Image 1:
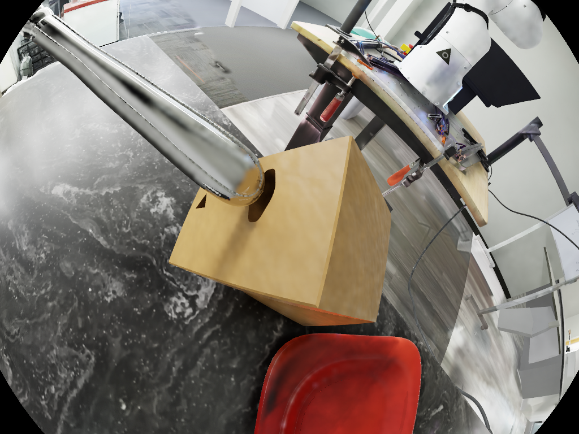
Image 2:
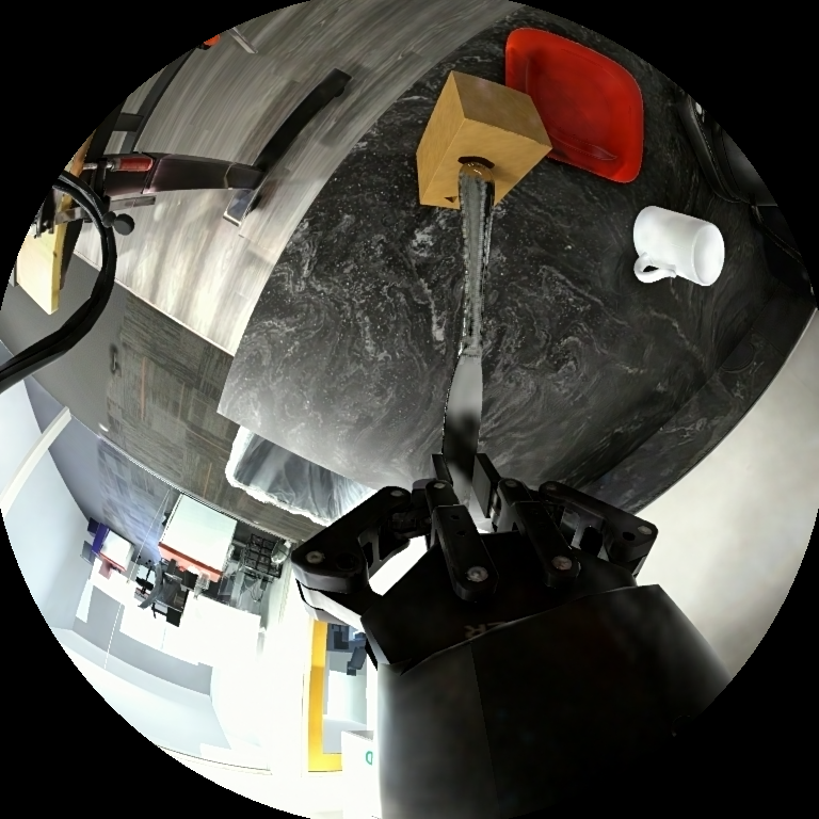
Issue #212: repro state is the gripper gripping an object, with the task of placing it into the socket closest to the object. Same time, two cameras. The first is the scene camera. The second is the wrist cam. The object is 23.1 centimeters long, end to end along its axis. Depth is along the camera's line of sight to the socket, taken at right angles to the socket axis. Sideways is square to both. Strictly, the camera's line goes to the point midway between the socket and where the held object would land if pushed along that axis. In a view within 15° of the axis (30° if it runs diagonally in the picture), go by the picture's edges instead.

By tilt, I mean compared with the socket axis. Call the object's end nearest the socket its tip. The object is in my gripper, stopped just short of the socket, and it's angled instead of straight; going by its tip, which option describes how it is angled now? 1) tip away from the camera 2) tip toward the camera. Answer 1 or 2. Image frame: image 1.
2
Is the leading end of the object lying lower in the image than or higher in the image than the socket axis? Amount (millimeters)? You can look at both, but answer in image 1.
0 mm
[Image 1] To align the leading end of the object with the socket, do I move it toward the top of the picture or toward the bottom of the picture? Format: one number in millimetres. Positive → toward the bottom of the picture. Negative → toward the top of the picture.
0
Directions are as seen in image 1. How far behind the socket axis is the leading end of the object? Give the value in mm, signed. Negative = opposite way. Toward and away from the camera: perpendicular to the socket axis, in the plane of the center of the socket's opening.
0
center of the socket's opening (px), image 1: (261, 193)
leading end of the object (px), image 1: (260, 192)
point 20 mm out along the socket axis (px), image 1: (221, 161)
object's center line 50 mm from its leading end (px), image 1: (144, 104)
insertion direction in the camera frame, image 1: [0.56, 0.45, 0.69]
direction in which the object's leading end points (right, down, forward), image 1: [0.66, 0.50, 0.57]
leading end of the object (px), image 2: (476, 163)
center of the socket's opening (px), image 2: (476, 162)
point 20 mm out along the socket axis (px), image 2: (481, 186)
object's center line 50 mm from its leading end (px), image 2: (476, 234)
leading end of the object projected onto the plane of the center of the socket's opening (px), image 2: (476, 162)
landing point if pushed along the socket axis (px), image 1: (261, 193)
